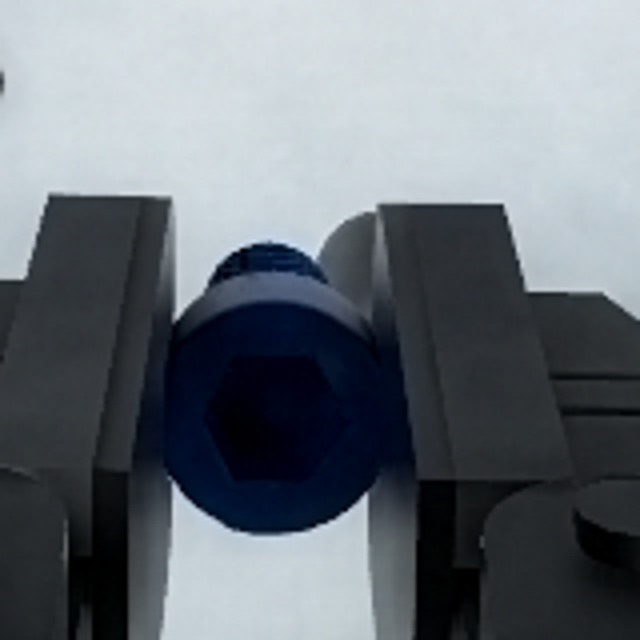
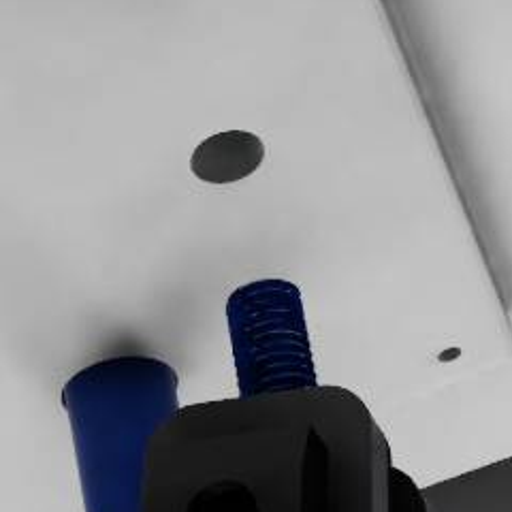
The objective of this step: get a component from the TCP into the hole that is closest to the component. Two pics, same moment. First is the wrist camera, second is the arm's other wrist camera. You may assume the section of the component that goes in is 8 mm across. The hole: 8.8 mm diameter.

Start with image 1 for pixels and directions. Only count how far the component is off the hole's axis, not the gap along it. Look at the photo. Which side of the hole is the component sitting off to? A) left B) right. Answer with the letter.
A

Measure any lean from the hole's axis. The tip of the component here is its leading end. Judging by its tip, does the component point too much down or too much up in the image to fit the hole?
up

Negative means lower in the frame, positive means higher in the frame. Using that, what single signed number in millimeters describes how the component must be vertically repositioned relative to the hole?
-1 mm

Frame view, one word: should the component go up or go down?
down

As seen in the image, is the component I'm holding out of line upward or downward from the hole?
upward
